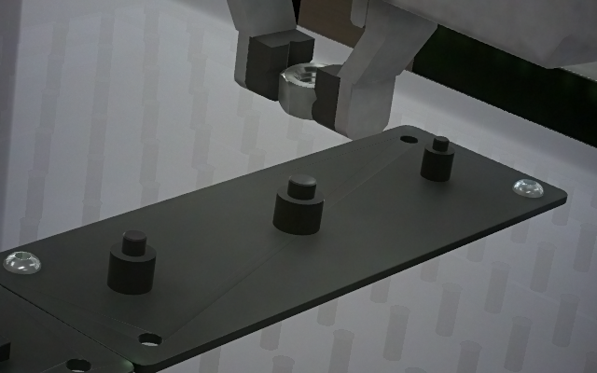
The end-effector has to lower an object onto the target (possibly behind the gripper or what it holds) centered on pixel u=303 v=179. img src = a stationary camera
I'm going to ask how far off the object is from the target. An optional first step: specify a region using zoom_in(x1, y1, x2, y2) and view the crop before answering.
zoom_in(230, 30, 420, 220)
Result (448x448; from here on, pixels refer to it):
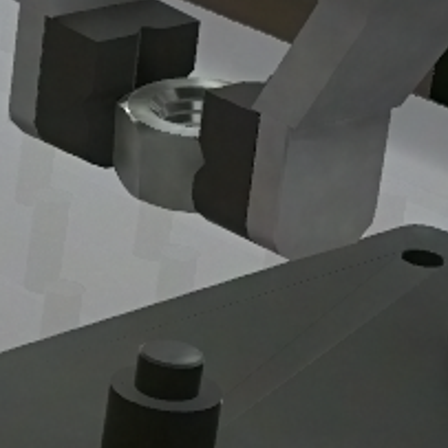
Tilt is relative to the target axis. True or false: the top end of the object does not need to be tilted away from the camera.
False
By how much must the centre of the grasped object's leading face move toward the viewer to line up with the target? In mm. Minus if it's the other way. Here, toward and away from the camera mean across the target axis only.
-0.9
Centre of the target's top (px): [172, 351]
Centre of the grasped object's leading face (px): [196, 182]
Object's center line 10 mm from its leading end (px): [201, 108]
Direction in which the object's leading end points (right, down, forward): [-0.05, 0.89, 0.45]
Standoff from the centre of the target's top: 23.4 mm
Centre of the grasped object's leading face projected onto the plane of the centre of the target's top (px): [170, 354]
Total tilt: 6 degrees
